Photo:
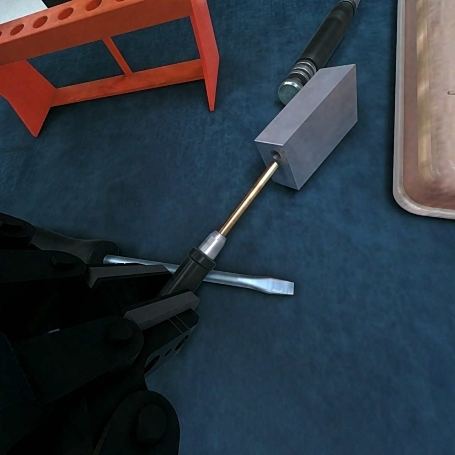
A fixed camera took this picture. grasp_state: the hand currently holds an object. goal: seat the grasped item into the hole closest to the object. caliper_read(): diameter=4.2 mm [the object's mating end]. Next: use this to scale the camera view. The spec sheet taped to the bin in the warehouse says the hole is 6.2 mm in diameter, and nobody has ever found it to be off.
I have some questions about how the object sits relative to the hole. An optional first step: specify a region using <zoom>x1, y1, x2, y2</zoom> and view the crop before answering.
<zoom>230, 110, 330, 210</zoom>
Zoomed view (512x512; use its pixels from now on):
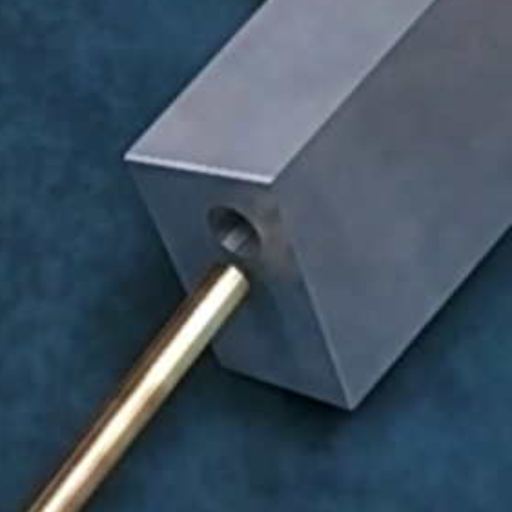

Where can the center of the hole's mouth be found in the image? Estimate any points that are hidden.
(234, 232)

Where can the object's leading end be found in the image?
(236, 270)

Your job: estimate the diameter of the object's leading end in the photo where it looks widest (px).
44

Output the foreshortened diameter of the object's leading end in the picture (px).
21

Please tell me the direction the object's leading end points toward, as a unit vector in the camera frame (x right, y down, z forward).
[0.61, -0.79, 0.09]

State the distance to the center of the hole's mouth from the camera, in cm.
10.7 cm

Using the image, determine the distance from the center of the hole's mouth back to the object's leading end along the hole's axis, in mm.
1.3

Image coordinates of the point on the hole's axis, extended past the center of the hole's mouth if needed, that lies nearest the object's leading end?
(225, 242)

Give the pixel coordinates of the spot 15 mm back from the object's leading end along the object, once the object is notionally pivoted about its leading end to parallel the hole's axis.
(135, 383)

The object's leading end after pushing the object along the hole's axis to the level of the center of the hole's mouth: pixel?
(245, 260)

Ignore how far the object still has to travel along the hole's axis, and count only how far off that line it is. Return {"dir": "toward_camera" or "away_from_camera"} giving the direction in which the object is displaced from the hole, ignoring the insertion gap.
{"dir": "away_from_camera"}

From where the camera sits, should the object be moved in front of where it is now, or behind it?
in front

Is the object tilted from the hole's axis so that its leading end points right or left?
Left

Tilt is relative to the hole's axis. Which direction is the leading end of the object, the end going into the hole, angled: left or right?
left

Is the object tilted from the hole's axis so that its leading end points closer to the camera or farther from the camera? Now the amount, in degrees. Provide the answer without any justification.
1° closer
